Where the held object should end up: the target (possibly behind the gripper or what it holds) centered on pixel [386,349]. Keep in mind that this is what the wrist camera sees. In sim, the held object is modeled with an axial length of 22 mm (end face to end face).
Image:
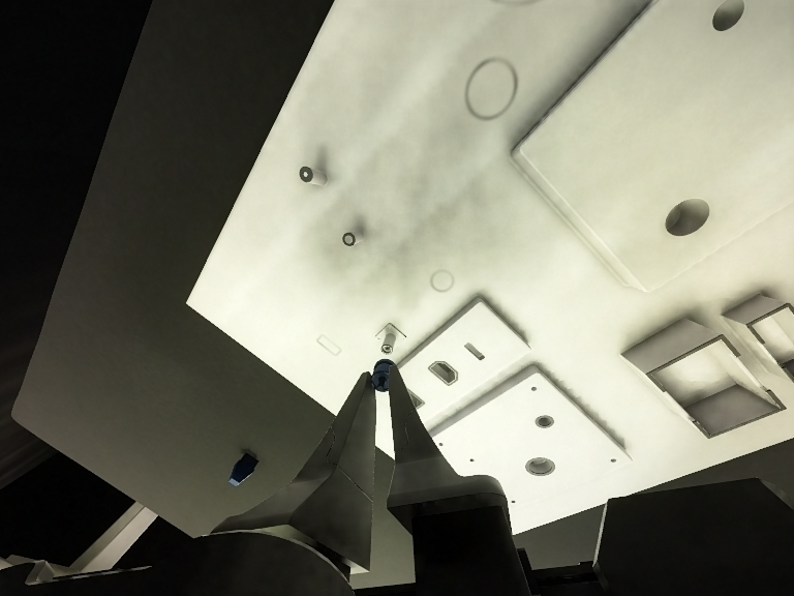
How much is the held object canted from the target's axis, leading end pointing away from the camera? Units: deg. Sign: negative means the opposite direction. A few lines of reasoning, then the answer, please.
If it were straight, the held object would be seen about 40° from end-on
It's seen about 28° from end-on
Its back end leans 40 - 28 = 12° towards the camera, so its leading end points away from the camera
Answer: 12
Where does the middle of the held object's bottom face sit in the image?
(385, 369)
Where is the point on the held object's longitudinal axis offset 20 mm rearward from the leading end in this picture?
(380, 386)
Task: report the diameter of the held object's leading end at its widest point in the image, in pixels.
23 px
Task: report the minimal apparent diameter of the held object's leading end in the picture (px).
21 px
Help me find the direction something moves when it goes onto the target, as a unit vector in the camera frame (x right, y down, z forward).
[0.15, -0.36, 0.92]
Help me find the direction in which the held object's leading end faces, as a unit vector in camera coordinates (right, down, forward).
[0.09, -0.17, 0.98]
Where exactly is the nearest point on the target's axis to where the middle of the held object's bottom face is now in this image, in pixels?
(381, 365)
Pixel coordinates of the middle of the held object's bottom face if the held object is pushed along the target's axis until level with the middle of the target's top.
(390, 353)
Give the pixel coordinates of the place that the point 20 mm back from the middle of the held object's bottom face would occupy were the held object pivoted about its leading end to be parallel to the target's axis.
(378, 393)
